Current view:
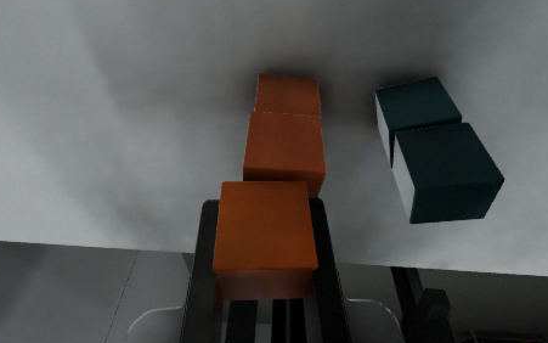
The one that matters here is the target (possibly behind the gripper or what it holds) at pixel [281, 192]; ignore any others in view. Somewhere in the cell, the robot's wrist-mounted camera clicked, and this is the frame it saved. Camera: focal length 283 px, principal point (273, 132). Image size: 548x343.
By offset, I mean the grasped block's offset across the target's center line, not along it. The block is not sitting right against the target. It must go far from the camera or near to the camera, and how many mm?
Near to the camera, by 3 mm.
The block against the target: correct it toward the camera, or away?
toward the camera
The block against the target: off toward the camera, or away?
away
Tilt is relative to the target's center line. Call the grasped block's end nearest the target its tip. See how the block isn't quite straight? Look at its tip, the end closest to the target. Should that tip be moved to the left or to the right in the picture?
Right
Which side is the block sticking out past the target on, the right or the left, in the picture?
left
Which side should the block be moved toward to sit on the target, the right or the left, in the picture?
right
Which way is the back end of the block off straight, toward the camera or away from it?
Toward the camera, by 2°.
